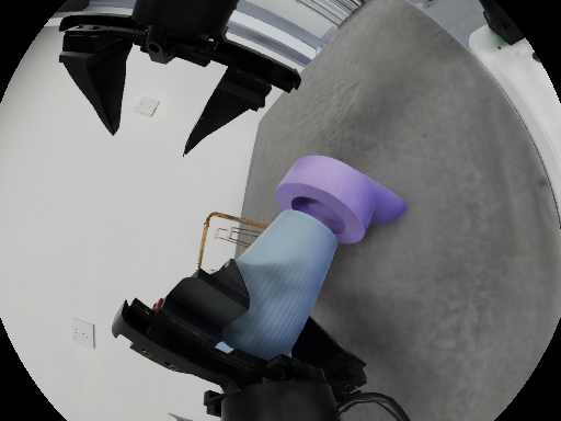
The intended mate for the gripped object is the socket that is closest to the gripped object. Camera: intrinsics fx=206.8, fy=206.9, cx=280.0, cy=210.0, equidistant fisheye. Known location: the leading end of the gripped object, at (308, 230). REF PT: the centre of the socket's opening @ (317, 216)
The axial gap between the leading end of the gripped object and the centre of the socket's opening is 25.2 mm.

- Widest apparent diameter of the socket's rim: 61 px
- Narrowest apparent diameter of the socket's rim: 26 px
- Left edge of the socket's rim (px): (291, 202)
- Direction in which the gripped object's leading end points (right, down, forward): [0.53, -0.75, 0.39]
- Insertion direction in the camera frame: [0.52, -0.78, 0.36]
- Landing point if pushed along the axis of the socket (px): (321, 208)
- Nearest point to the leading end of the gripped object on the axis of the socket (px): (305, 237)
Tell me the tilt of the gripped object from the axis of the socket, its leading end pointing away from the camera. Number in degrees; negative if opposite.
+2
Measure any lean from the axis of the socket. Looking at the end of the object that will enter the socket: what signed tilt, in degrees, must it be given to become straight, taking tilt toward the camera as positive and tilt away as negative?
2°
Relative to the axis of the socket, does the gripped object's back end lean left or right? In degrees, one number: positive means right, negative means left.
-1
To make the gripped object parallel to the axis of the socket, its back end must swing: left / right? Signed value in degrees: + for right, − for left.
+1
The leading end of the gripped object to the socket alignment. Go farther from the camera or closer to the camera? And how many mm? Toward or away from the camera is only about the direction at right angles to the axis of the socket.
Can't tell exactly from this view: probably between 16.0 mm farther and 28.0 mm farther. A closer look or another angle would help.
